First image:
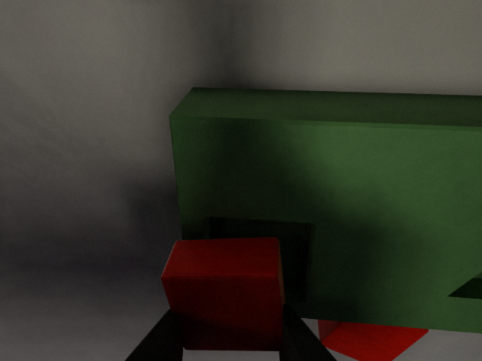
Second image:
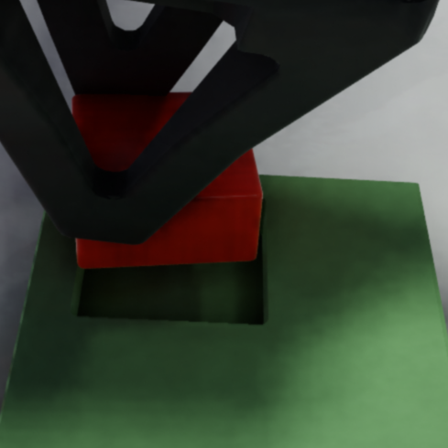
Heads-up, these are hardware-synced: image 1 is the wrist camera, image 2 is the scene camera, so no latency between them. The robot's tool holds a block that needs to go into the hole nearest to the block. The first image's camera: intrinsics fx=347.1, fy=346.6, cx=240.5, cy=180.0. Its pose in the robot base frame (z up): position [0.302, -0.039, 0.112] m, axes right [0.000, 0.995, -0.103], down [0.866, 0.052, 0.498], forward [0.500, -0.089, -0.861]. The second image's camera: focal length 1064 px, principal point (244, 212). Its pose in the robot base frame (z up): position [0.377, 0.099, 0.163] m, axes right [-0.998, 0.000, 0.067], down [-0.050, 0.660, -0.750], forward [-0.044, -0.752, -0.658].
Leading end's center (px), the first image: (232, 276)
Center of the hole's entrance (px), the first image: (257, 262)
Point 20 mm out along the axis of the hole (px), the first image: (252, 313)
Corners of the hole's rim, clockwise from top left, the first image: (202, 216), (317, 223), (306, 303), (207, 295)
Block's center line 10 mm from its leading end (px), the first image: (228, 301)
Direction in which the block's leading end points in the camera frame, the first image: [0.10, -0.50, 0.86]
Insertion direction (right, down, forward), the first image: [0.10, -0.50, 0.86]
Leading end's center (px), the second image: (161, 207)
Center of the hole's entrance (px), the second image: (174, 252)
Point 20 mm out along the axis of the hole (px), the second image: (176, 167)
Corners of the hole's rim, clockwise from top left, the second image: (90, 187), (265, 196), (268, 325), (68, 315)
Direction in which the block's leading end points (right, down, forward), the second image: [-0.06, 0.75, 0.66]
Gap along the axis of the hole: 4.1 mm
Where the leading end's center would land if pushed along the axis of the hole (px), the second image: (161, 224)
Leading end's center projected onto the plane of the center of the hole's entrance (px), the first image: (234, 267)
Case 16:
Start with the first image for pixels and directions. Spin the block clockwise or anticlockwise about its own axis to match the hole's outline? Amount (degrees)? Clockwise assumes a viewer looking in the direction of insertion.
Clockwise, 8 degrees
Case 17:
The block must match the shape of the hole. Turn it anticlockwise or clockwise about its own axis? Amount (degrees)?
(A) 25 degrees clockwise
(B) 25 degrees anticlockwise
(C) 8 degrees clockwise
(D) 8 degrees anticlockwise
C
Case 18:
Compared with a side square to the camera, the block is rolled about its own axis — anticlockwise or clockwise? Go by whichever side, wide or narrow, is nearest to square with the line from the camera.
Anticlockwise
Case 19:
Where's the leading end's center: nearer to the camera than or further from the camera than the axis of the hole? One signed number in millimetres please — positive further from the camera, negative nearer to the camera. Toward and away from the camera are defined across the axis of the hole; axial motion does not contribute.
3.4
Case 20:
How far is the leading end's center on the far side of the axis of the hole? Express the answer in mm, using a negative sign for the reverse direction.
3.4
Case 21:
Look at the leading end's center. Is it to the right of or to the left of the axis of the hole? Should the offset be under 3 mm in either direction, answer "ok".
Left
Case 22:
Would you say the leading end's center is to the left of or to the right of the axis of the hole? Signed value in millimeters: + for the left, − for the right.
7.2
